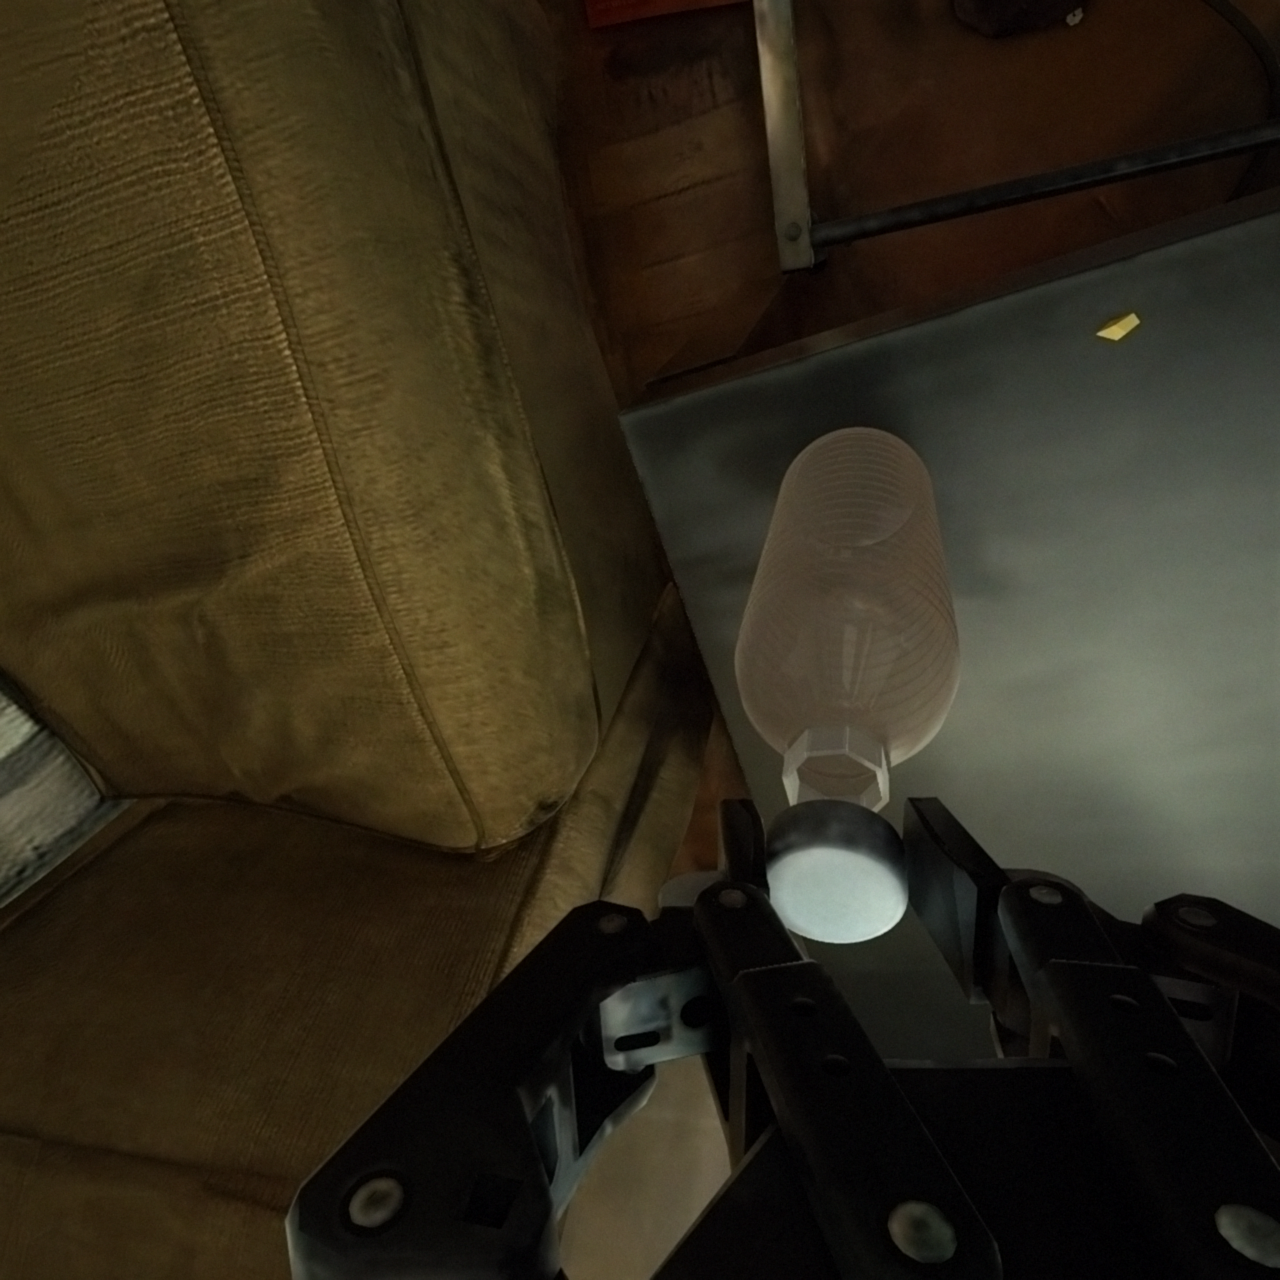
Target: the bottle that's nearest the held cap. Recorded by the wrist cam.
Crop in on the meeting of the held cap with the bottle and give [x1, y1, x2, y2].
[690, 720, 940, 970]
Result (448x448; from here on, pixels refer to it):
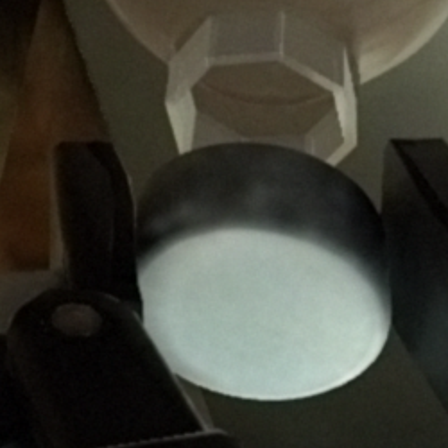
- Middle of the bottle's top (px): x=259, y=123
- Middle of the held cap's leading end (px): x=254, y=233
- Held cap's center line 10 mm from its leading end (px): x=251, y=297
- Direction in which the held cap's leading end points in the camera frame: [0.23, -0.51, 0.83]
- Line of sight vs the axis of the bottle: 41°
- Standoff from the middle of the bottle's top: 17.6 mm
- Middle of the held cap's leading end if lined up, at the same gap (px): x=254, y=222
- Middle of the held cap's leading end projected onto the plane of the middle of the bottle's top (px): x=258, y=134

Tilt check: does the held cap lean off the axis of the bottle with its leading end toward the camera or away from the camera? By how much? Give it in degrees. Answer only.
0°

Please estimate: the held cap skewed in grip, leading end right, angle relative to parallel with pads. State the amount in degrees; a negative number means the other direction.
12

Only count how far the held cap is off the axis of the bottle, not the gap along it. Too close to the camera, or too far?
Too far.
